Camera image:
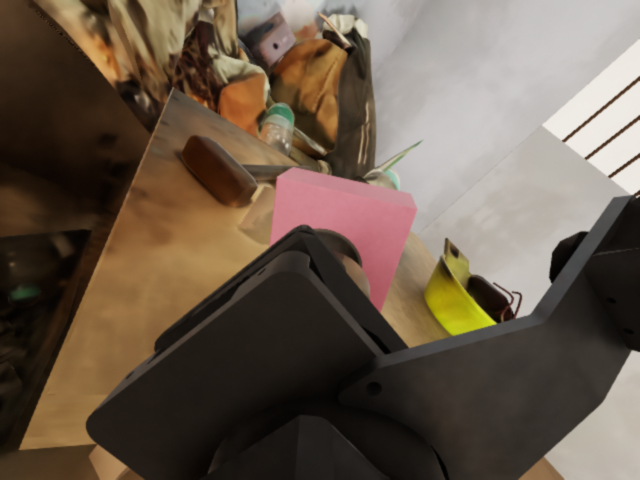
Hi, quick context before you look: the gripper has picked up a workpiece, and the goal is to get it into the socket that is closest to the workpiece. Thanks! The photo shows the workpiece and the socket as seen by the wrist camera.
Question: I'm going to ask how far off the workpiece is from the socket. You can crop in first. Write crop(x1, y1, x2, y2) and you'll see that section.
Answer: crop(230, 170, 440, 380)
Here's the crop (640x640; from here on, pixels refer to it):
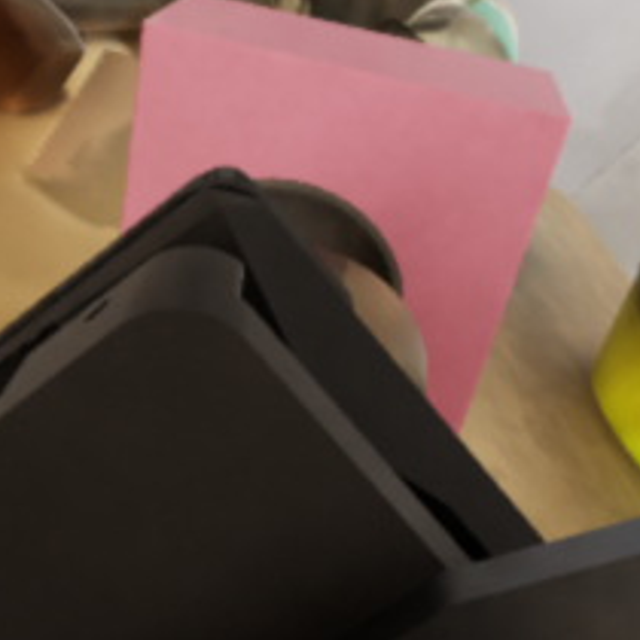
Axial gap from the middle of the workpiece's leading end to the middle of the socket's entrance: 40.8 mm
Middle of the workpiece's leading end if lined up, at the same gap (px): (244, 387)
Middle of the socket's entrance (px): (279, 292)

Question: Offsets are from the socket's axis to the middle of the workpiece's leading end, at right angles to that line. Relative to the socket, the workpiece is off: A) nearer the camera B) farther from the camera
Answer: A

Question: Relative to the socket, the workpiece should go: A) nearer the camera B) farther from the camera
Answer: B
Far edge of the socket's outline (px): (250, 380)

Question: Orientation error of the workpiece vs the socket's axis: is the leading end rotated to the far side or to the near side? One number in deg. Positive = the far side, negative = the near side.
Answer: 1.0
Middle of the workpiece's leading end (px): (288, 363)
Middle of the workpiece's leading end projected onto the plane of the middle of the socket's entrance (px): (316, 271)
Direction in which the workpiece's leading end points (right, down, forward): [0.17, -0.40, 0.90]
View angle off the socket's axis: 31.4 degrees
